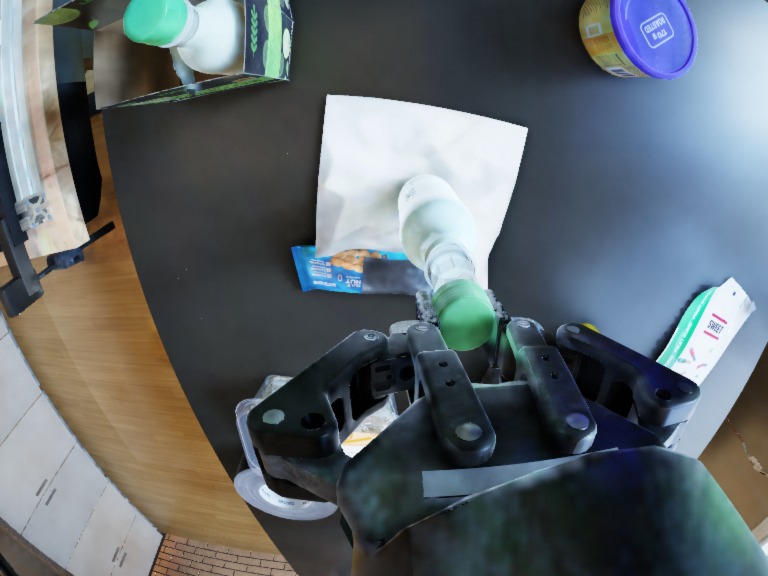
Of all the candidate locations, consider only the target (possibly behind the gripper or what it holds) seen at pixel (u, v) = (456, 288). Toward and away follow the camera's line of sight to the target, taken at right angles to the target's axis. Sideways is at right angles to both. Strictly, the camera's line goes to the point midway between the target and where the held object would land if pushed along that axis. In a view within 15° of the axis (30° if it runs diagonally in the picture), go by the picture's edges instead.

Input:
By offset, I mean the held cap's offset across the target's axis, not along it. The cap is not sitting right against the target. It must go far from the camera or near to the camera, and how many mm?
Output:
Near to the camera, by 5.4 mm.
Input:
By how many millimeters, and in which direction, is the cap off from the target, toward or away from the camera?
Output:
5.4 mm away from the camera
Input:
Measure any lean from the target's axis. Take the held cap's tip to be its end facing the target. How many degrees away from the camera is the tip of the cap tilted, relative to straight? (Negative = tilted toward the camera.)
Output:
4°
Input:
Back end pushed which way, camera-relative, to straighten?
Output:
Away from the camera.
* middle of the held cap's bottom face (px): (459, 306)
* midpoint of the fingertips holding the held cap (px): (453, 309)
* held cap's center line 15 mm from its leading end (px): (465, 322)
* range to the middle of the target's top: 16.3 cm
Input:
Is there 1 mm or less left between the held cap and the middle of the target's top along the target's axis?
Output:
no
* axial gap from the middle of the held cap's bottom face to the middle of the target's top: 6.2 mm
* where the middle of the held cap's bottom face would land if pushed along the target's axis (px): (456, 299)
